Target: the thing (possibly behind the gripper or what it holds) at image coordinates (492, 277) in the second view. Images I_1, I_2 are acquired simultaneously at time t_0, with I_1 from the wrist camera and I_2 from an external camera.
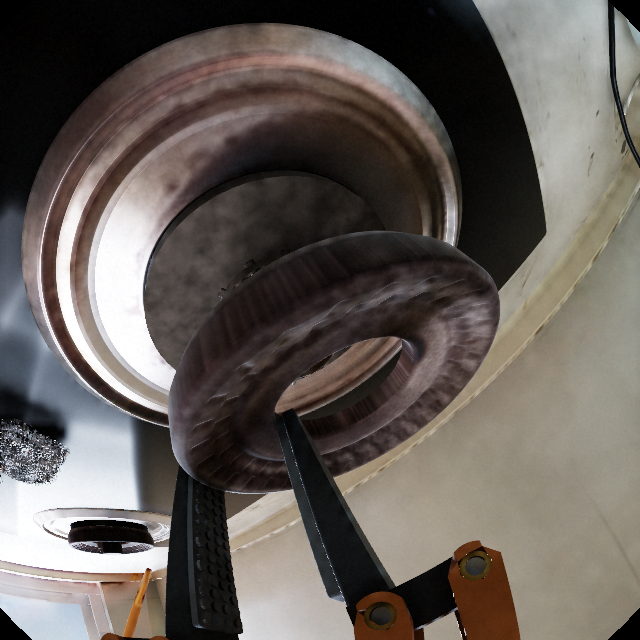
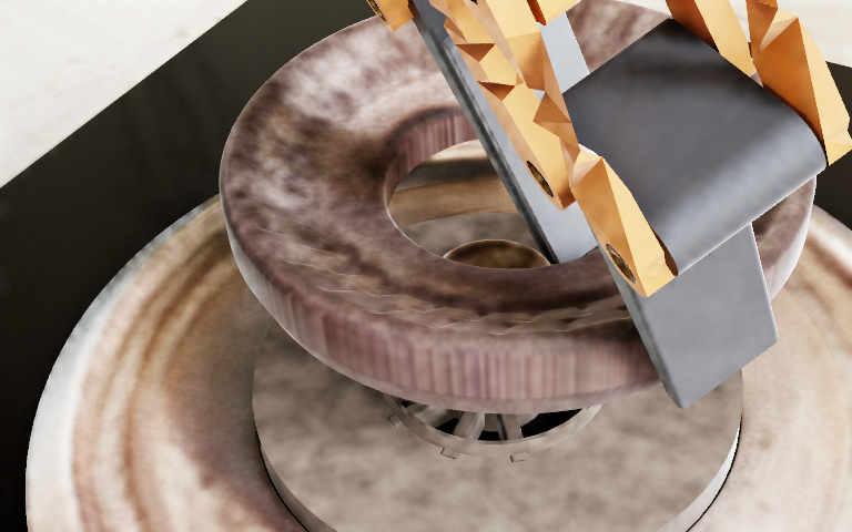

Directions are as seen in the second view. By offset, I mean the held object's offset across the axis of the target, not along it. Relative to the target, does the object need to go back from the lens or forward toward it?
Forward toward the lens, 11.7 mm.

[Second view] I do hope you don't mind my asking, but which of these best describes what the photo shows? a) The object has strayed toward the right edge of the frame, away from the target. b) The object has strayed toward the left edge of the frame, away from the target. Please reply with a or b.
a

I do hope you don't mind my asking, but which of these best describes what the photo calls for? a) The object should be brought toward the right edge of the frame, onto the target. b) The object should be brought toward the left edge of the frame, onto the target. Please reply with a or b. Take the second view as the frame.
b

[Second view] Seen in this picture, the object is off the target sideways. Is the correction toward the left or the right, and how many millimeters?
Toward the left, 4.7 mm
